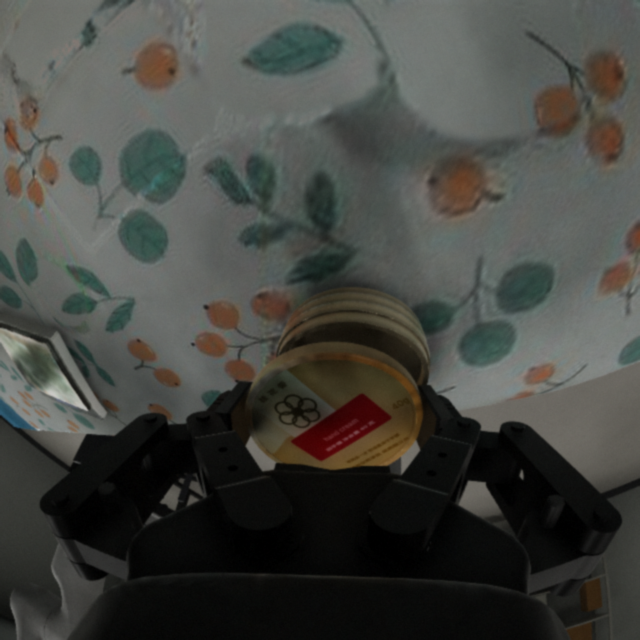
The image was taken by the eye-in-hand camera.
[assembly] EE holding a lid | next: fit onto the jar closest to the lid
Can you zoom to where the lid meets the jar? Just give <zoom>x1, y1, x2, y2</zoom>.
<zoom>220, 280, 510, 570</zoom>
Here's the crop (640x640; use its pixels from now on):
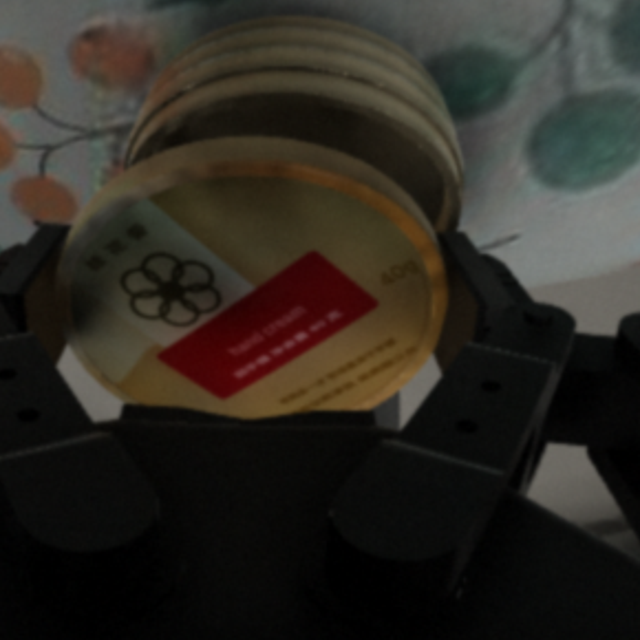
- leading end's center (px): (251, 299)
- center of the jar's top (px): (290, 220)
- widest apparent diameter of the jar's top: 338 px
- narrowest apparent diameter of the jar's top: 217 px
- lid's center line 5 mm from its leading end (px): (251, 317)
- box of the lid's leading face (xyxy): [62, 135, 441, 413]
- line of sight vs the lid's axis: 44°
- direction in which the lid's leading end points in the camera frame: [0.05, -0.46, 0.89]
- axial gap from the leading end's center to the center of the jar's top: 0.0198 m
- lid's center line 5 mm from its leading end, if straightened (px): (249, 321)
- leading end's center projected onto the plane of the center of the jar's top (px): (260, 220)
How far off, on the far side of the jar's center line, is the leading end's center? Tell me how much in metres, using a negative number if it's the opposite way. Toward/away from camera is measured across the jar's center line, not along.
+0.0009
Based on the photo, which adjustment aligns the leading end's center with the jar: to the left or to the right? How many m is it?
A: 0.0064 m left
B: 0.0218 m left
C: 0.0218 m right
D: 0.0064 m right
D
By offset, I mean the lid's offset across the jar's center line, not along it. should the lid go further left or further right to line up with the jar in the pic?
further right
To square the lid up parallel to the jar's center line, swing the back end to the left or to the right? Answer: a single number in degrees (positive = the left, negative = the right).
+4
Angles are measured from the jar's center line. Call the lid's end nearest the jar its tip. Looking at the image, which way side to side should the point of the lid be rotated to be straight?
Right
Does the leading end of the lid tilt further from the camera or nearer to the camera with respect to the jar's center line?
further
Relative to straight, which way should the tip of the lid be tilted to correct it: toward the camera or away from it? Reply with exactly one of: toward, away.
toward
